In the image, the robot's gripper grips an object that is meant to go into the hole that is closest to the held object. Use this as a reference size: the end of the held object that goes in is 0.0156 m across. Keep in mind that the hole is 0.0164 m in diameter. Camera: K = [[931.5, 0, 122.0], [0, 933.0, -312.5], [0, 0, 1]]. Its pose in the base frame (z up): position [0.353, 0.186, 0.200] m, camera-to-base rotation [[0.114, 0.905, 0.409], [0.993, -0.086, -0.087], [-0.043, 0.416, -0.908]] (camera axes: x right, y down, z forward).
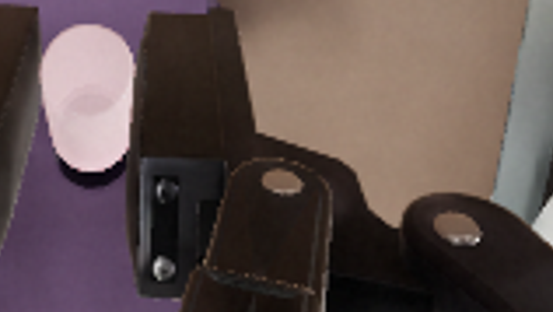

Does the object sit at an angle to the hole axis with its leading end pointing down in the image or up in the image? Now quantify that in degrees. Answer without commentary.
up, 1 degree

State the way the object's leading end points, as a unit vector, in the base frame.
[0.90, -0.13, -0.42]

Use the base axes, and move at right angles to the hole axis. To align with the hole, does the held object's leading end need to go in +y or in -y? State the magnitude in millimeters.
-y, 0.2 mm

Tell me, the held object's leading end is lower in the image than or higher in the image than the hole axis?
lower

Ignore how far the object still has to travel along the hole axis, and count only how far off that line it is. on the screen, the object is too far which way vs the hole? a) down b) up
a

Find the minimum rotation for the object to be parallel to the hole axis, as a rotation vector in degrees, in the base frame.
[0, -1, 0]

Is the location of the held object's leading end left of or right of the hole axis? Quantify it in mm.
right, 0.2 mm

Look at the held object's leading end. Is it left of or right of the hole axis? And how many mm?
right, 0.2 mm

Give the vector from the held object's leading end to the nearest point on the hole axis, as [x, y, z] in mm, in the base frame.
[-1.1, -0.2, -2.3]

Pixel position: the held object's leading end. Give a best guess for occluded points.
[91, 127]

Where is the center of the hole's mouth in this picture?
[92, 144]

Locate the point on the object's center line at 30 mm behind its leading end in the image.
[87, 74]

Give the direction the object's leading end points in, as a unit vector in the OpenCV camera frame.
[0.00, 0.65, 0.76]

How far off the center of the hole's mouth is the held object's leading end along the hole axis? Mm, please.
Can't tell exactly at this size: about 14 to 36 mm. A closer look would settle it.

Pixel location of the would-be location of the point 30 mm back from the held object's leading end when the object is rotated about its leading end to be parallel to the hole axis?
[88, 72]

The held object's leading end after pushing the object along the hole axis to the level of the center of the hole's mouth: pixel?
[93, 157]

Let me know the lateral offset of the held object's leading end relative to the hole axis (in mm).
2.5 mm
